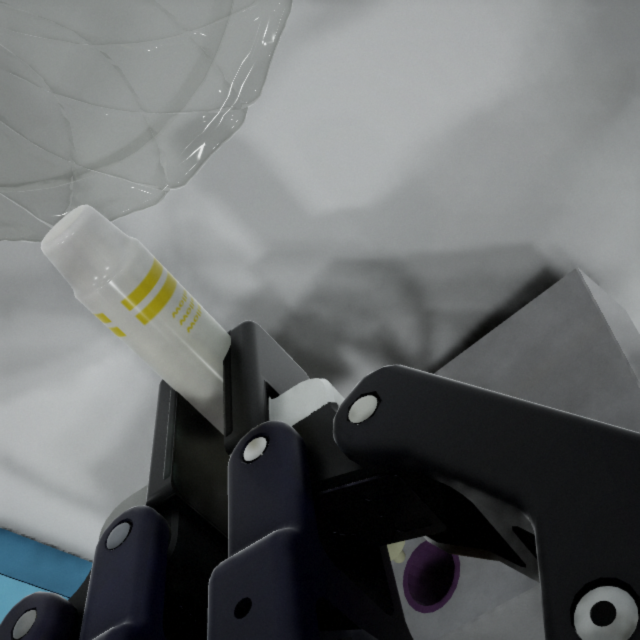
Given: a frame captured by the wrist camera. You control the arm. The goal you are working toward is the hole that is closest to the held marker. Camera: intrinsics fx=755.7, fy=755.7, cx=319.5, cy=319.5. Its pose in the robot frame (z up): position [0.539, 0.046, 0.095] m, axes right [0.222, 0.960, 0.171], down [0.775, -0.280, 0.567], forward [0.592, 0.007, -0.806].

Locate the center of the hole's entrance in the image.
(430, 574)

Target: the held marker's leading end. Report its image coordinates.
(402, 559)

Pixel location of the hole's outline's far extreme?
(410, 565)

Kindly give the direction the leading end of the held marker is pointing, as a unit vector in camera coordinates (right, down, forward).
[0.57, 0.66, 0.48]

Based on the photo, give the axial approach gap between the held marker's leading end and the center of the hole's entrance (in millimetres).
7.4 mm

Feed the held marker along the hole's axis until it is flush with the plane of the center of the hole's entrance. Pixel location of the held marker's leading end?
(422, 569)

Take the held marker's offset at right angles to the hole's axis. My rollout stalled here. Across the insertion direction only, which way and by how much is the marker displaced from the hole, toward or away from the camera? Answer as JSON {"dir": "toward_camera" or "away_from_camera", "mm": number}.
{"dir": "away_from_camera", "mm": 3.1}

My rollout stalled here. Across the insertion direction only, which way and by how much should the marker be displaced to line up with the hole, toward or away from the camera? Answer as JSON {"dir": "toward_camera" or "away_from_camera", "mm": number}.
{"dir": "toward_camera", "mm": 3.1}

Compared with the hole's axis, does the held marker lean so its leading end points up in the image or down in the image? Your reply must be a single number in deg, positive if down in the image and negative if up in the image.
13.8

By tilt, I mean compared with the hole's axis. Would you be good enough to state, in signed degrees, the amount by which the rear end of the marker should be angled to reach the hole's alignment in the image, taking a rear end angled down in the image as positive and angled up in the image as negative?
+13.8°

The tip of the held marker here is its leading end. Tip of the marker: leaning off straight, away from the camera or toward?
Away

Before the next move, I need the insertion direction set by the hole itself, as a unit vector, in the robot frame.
[0.82, 0.58, 0.00]

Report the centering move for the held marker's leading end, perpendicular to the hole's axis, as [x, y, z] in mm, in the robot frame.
[-1.0, 1.4, 2.7]

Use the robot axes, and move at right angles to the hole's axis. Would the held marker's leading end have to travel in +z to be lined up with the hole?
Yes

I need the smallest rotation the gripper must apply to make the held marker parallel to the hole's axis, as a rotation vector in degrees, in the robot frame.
[-3, 4, 14]
